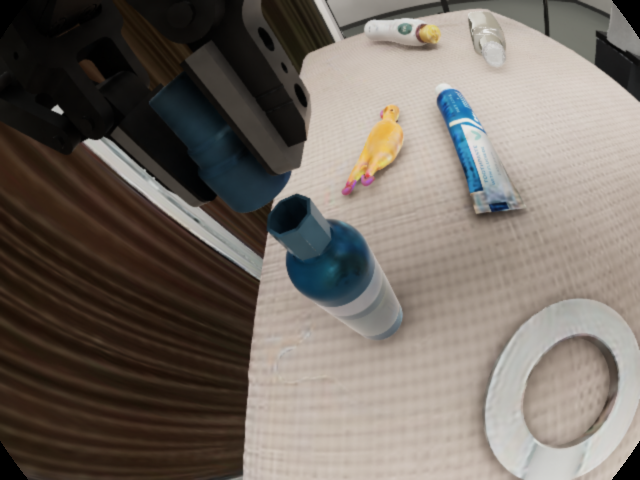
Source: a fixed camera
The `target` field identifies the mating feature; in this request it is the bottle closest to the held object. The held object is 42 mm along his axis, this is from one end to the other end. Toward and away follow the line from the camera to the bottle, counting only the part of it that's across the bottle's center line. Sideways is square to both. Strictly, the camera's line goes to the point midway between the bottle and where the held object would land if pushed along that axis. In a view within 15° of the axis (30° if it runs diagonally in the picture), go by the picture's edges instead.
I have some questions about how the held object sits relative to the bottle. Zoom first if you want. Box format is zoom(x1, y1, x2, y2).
zoom(100, 30, 370, 300)
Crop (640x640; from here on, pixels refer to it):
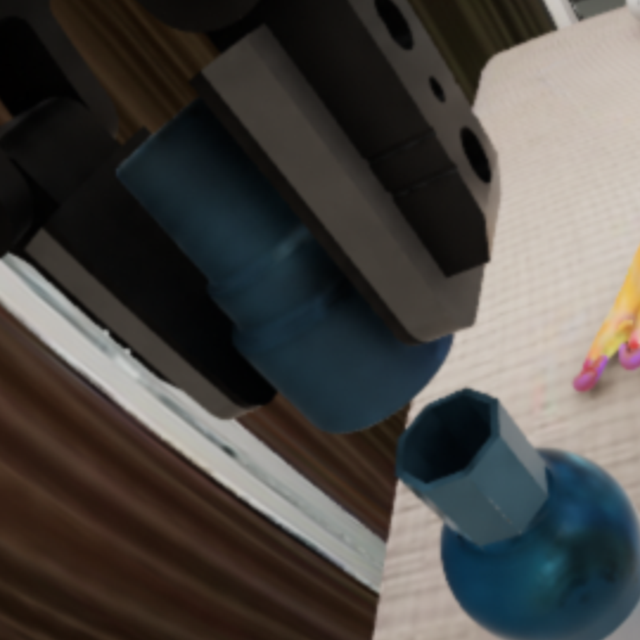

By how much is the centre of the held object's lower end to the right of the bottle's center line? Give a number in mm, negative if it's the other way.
-0.2

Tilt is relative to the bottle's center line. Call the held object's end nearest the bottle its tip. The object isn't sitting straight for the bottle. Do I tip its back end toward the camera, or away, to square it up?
Toward

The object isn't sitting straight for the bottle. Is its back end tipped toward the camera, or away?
Away

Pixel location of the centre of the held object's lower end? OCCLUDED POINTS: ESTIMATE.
(379,365)

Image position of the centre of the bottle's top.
(445,437)

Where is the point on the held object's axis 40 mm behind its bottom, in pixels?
(178,130)

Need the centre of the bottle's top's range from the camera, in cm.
9.1 cm

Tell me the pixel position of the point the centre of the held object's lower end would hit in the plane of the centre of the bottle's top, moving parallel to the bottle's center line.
(439,433)
